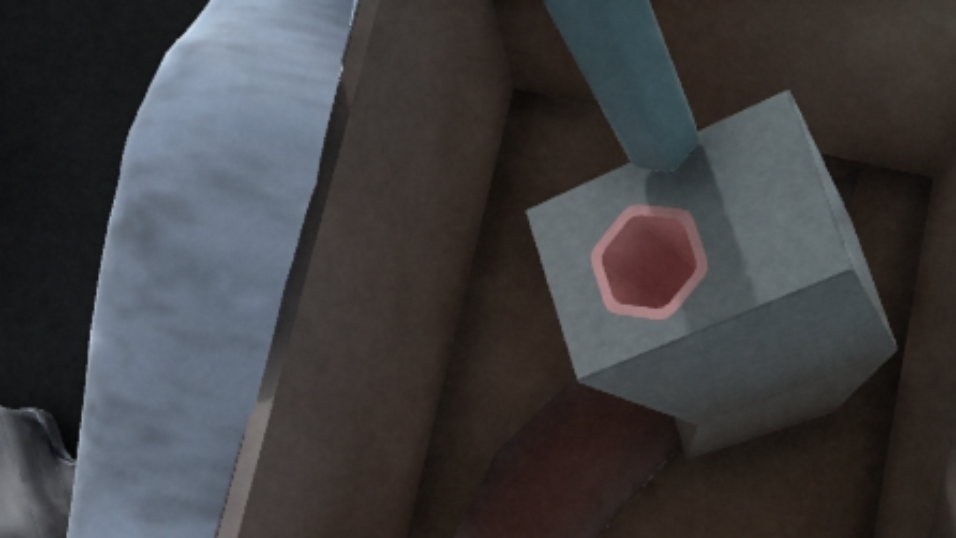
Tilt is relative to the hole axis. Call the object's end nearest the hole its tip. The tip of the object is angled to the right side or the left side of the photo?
It is angled to the left side.

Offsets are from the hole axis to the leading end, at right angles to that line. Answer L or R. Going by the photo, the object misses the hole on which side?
R

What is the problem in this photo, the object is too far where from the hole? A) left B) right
B

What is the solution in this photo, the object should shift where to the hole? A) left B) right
A

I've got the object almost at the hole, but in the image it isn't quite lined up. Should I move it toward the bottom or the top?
bottom

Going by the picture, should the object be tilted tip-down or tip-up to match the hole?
tip-up
